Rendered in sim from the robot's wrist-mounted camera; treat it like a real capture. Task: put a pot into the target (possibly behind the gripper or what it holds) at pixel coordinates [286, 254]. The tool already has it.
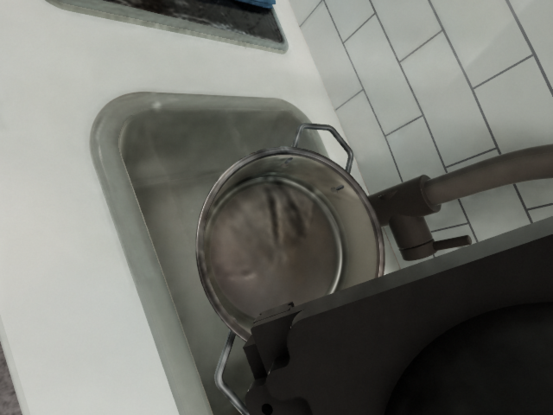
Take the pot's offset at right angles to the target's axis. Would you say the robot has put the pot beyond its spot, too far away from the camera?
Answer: No
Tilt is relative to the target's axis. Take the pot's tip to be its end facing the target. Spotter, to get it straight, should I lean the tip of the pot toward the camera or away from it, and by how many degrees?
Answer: Toward the camera, 16°
